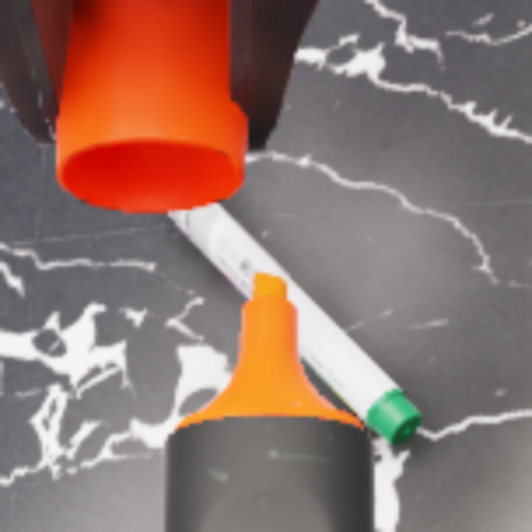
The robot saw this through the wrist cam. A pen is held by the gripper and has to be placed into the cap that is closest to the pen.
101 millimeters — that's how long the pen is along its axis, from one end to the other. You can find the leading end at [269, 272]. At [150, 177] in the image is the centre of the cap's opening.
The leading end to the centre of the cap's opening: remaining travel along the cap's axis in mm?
14.1 mm
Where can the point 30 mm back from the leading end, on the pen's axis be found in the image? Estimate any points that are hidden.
[268, 464]
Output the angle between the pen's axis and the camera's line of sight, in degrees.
54 degrees
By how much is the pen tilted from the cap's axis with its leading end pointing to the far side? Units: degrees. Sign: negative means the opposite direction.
3
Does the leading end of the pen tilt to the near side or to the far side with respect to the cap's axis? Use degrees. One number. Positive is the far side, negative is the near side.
3
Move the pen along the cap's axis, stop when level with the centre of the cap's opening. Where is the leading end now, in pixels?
[270, 186]
